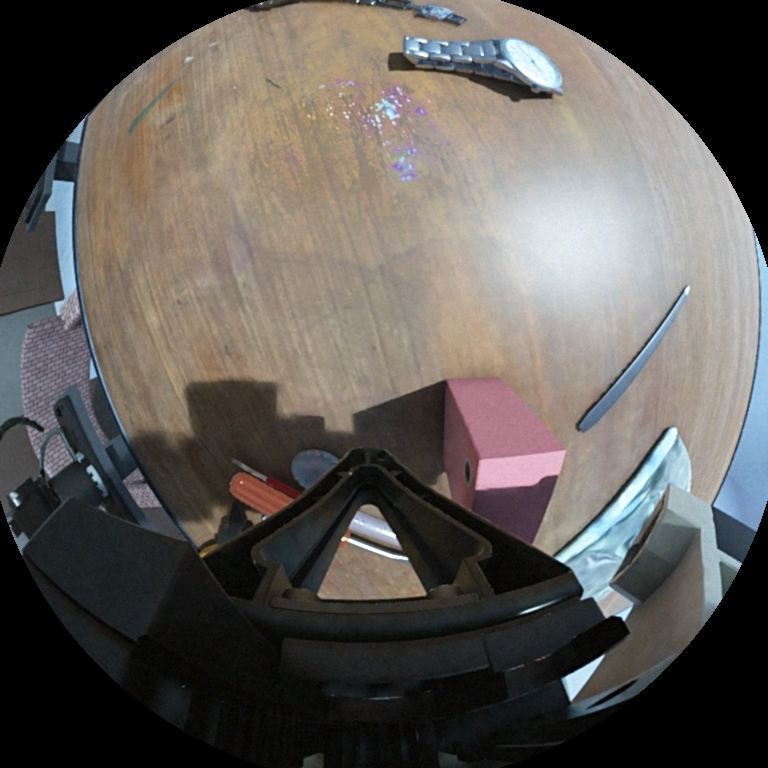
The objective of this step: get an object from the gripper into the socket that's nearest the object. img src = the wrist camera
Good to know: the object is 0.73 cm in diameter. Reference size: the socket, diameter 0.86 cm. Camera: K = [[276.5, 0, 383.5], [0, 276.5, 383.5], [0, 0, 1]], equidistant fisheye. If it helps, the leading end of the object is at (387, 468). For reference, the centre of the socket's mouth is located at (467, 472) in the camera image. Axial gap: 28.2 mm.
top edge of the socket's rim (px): (467, 460)

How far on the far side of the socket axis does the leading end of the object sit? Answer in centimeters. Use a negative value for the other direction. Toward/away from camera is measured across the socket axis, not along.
0.06
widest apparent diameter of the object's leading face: 20 px
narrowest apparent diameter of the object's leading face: 1 px
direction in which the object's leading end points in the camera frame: [0.99, 0.05, -0.10]
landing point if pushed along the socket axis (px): (466, 464)

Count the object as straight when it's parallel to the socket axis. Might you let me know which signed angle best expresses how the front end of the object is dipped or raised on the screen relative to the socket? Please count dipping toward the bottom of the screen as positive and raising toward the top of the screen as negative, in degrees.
+5.0°

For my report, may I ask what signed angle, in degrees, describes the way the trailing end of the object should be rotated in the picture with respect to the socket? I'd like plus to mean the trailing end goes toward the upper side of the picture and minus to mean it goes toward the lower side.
-5.0°
